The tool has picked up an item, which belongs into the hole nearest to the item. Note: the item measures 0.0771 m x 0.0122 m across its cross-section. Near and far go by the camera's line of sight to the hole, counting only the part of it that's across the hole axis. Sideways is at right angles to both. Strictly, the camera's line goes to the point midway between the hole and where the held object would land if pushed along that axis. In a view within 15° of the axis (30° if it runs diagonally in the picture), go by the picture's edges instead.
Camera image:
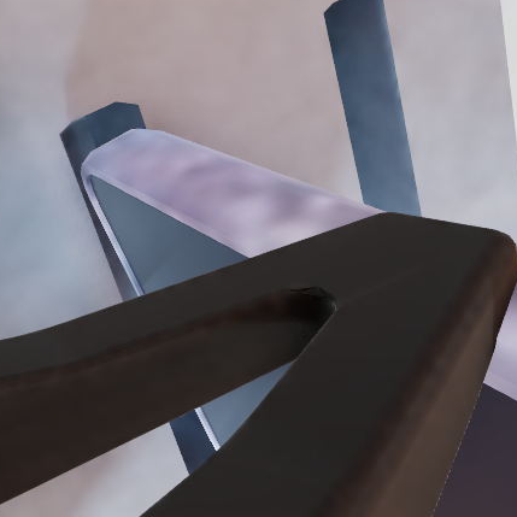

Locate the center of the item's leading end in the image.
(188, 326)

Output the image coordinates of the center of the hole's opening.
(167, 309)

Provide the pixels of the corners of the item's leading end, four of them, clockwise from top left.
(76, 176), (139, 140), (278, 447), (230, 482)

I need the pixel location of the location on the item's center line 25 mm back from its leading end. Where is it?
(262, 380)

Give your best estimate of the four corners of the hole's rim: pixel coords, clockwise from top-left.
(57, 128), (134, 93), (251, 447), (193, 487)

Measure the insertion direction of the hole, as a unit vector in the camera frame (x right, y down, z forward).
[-0.58, -0.28, 0.77]

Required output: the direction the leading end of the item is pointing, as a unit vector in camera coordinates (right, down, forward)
[-0.51, -0.26, 0.82]

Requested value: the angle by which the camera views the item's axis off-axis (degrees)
33

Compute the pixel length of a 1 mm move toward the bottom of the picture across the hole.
5.5

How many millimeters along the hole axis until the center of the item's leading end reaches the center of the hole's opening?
11.7 mm

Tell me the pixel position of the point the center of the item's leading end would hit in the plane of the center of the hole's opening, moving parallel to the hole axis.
(156, 305)

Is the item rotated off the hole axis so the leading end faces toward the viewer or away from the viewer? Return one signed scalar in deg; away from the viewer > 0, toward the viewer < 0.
5

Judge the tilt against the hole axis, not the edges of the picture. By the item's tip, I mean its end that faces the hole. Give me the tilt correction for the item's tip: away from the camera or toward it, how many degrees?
Toward the camera, 5°

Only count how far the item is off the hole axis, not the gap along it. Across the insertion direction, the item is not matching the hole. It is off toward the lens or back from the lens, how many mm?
Toward the lens, 2.6 mm.

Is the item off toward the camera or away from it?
toward

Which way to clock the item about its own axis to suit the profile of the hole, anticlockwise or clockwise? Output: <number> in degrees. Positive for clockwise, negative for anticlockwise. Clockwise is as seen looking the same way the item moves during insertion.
5
